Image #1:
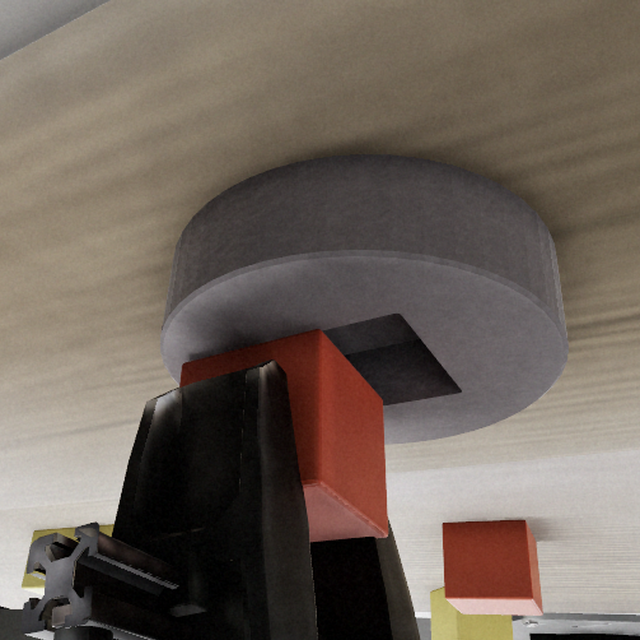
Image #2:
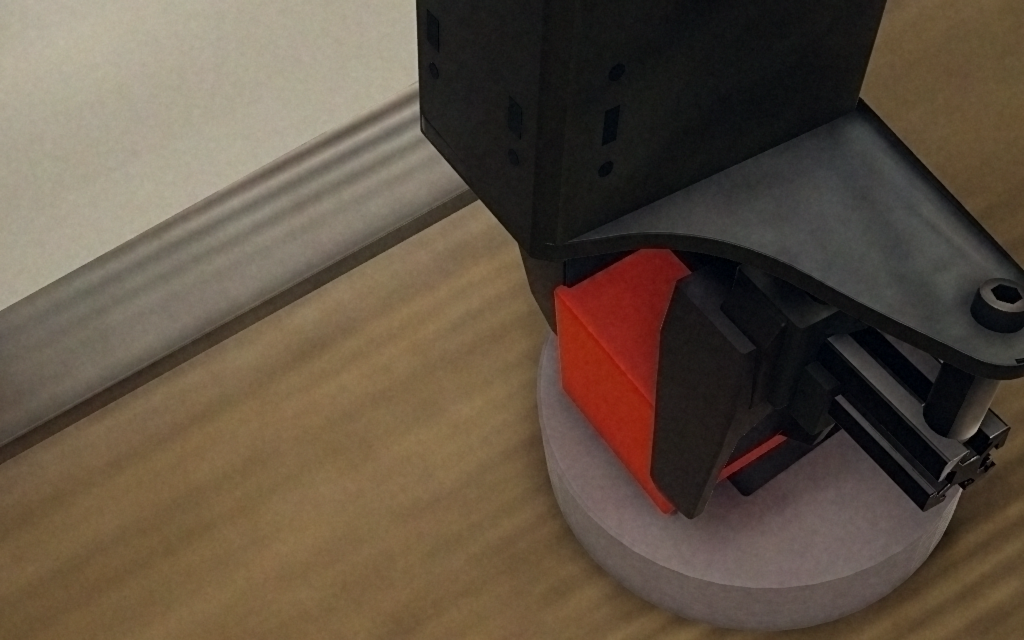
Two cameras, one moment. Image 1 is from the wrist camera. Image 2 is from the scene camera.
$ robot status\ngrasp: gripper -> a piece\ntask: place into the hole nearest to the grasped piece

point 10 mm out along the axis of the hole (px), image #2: [757, 347]
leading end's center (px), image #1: [284, 380]
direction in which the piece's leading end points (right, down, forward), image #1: [0.07, -0.87, 0.49]
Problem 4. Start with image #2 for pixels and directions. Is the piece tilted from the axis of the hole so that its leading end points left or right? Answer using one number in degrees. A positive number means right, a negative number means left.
-2
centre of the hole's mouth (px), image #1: [353, 372]
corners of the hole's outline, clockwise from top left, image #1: [238, 350], [399, 312], [463, 392], [318, 416]
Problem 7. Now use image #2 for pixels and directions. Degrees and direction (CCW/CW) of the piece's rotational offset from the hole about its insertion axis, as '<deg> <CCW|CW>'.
2 CW
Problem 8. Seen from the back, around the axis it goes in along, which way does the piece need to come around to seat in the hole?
Counterclockwise
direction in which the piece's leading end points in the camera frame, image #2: [0.07, 0.58, 0.81]
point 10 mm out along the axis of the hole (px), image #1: [352, 421]
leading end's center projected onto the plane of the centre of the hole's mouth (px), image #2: [682, 408]
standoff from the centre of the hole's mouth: 1 mm
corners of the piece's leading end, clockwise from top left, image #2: [560, 387], [698, 306], [809, 426], [664, 517]
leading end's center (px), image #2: [682, 406]
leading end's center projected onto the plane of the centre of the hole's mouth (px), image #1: [284, 377]
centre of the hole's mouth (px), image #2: [755, 379]
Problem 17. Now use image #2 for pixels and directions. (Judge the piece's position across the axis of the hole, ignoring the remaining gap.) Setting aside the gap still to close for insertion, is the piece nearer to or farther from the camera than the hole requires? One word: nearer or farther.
nearer
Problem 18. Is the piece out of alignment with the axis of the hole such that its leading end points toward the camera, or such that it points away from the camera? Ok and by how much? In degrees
2° toward
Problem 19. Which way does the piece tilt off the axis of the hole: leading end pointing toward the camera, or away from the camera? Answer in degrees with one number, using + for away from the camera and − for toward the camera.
-2
